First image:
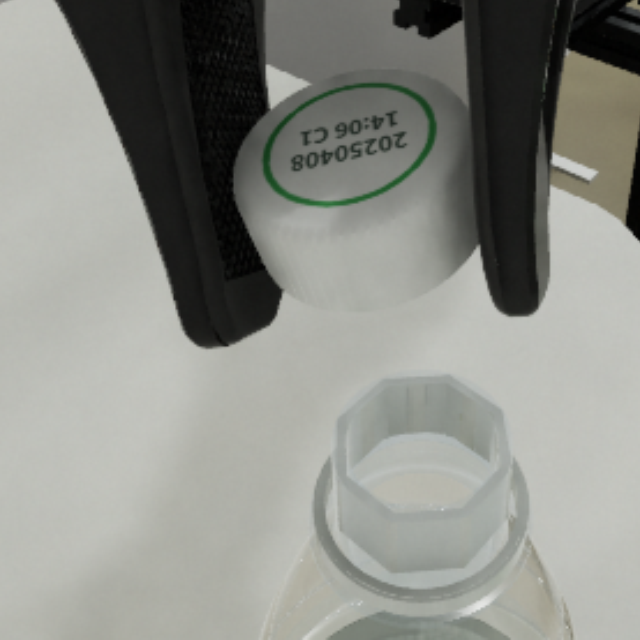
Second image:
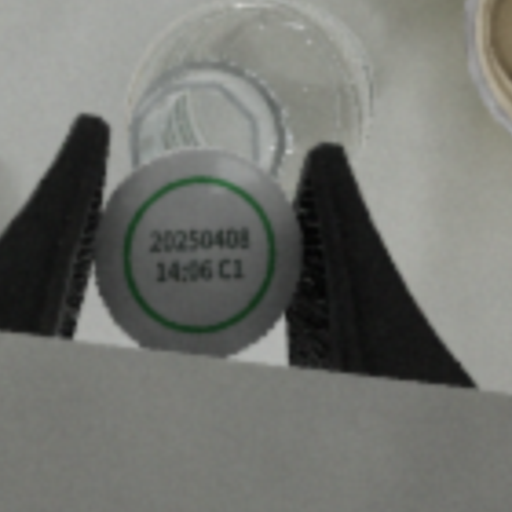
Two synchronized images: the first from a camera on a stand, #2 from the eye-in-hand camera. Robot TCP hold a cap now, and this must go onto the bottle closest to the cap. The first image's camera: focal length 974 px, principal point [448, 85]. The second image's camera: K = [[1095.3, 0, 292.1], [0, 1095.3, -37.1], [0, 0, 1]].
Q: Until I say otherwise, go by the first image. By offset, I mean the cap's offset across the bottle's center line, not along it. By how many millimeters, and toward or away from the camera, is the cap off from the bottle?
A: 11.9 mm away from the camera.
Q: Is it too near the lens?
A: No
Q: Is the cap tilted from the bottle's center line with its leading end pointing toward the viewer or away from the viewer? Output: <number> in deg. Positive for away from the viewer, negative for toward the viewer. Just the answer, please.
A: +7
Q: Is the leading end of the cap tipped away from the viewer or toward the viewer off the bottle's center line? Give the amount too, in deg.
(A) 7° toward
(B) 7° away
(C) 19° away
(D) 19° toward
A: B
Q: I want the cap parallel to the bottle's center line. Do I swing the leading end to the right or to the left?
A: Left
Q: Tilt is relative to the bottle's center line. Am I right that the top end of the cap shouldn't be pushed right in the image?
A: No
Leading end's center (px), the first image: [376, 218]
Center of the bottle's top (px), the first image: [422, 439]
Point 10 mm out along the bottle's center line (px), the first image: [422, 389]
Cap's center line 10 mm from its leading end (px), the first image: [357, 164]
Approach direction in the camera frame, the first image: [-0.02, 0.85, 0.52]
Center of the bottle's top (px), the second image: [194, 147]
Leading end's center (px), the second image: [195, 245]
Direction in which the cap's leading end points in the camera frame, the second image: [-0.13, 0.17, 0.98]
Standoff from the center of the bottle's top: 29.5 mm
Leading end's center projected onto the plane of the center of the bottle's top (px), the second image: [224, 213]
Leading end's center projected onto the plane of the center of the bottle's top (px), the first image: [380, 373]
